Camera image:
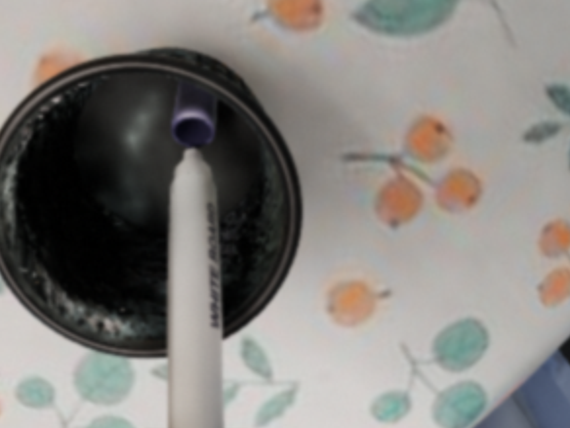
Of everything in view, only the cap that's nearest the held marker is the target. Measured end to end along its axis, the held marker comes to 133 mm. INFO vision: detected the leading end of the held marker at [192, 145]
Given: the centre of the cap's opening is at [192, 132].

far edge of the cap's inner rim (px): [191, 145]
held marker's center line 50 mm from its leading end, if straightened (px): [180, 254]
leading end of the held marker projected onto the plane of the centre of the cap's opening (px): [193, 139]

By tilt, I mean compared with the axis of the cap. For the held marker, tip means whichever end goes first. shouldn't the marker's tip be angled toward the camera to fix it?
yes

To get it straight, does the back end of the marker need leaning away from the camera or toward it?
Away from the camera

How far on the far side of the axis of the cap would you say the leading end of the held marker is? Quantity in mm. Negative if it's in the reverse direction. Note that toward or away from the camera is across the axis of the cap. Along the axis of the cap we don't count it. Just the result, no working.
3

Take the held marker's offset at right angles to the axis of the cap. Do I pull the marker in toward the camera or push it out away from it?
Pull it in toward the camera, 3 mm.

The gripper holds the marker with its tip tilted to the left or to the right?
The tip is tilted to the left.
